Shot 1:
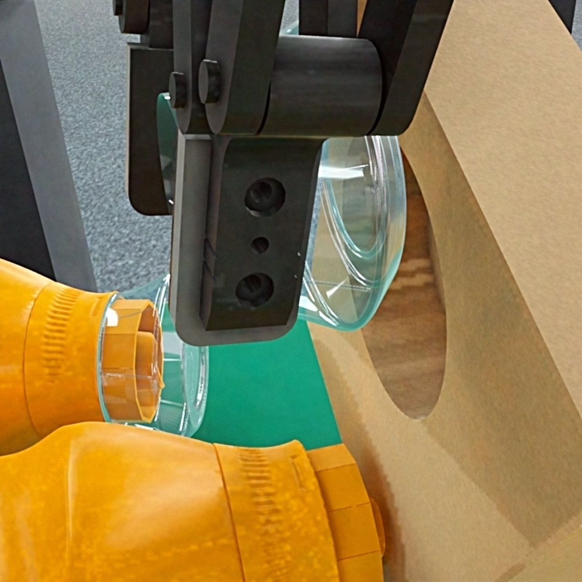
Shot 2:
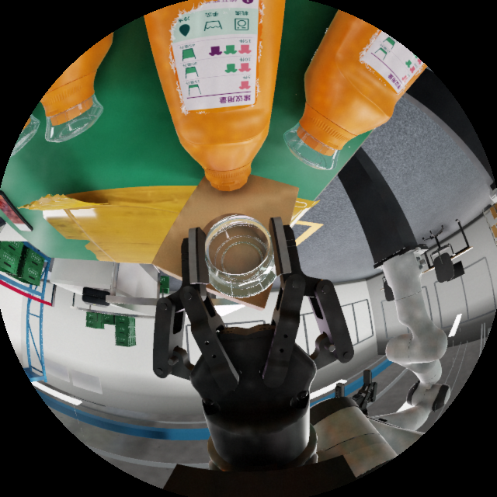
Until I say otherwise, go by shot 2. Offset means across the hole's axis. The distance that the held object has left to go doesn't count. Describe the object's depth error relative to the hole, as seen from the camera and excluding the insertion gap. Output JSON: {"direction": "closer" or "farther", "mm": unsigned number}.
{"direction": "closer", "mm": 21}
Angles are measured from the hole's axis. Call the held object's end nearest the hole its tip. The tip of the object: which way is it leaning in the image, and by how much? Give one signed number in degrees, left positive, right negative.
-4°
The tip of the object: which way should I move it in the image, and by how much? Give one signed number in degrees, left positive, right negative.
4°
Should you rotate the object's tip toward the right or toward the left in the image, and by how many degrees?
Toward the left, 4°
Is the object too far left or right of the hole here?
right
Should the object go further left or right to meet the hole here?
left
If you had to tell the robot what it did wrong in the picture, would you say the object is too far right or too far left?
I'd say it's too far right.
